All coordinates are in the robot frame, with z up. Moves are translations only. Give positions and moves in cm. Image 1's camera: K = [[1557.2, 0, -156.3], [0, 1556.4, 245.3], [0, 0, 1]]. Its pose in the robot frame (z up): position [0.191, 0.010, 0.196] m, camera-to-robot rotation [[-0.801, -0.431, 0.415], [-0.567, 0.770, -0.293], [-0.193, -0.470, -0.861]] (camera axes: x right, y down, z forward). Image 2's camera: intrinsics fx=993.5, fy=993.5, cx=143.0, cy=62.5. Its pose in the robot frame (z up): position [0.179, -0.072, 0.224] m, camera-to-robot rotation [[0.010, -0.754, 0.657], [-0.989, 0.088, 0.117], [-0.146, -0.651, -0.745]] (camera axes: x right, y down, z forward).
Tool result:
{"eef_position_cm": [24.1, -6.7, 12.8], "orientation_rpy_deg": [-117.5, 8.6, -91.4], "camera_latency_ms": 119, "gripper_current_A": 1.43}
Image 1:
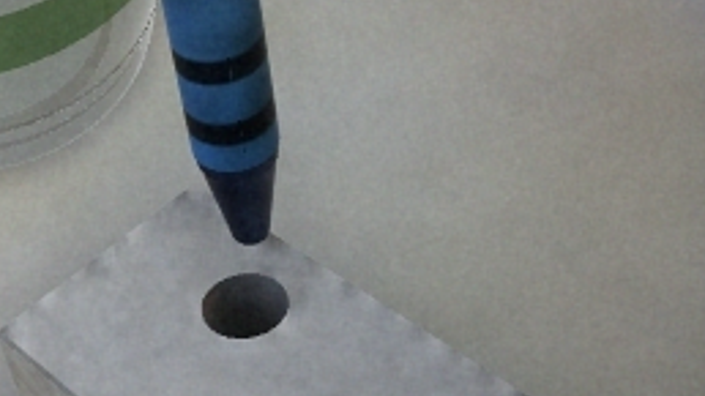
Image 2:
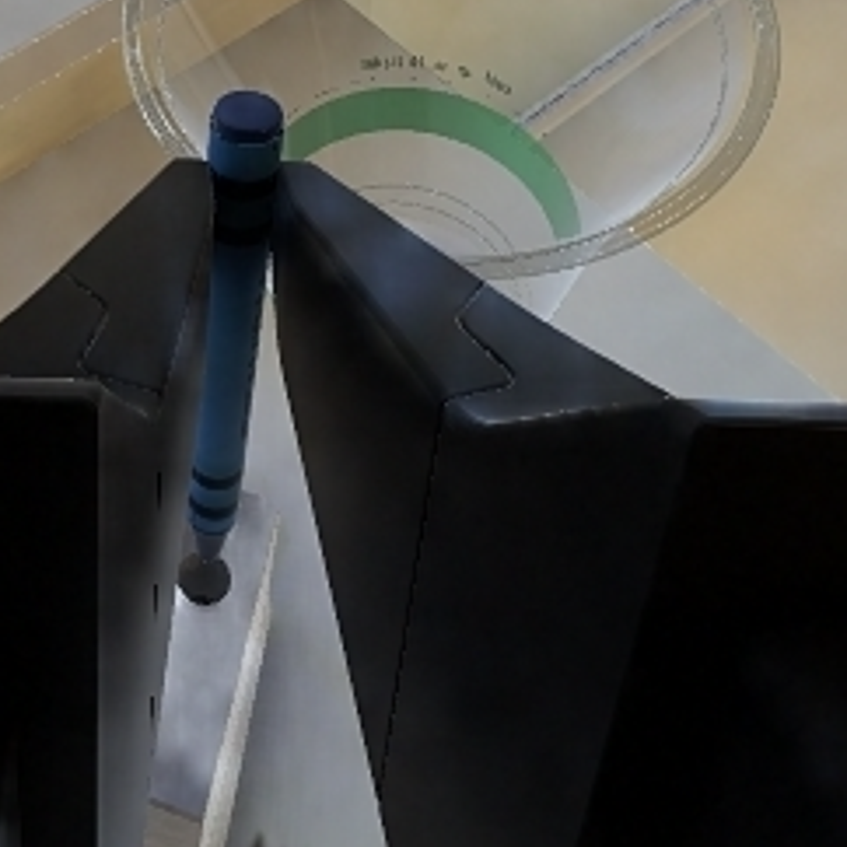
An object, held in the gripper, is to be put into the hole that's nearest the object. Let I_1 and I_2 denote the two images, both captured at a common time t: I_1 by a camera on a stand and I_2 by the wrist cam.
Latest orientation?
[-117.5, 8.6, -91.4]
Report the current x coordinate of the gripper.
24.1
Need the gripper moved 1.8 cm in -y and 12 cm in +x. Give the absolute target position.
[36.1, -8.5, 12.8]
